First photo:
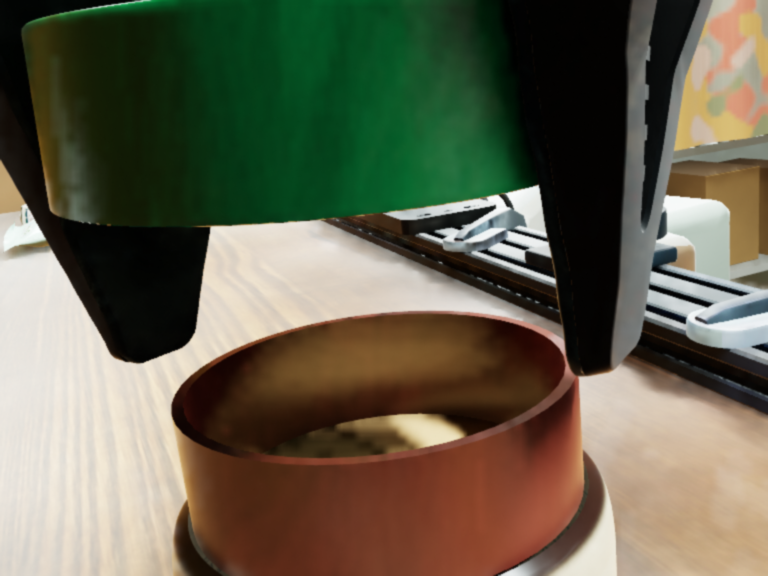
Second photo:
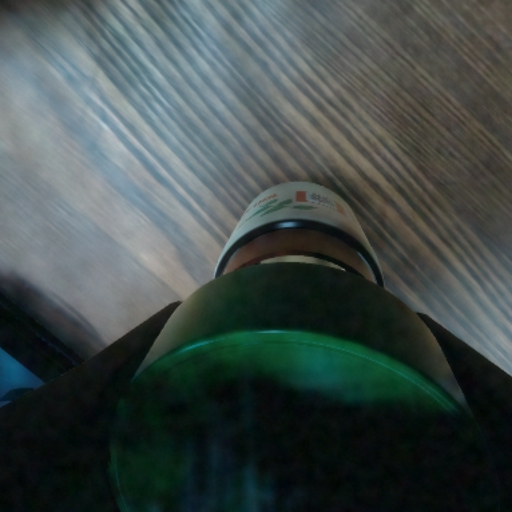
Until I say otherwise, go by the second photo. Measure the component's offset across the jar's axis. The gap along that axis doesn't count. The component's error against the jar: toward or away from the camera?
Toward

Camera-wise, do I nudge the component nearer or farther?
farther

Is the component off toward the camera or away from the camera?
toward the camera

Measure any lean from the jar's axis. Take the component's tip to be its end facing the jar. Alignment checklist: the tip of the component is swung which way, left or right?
right

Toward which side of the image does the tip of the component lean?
Right

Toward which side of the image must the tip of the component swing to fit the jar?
Left
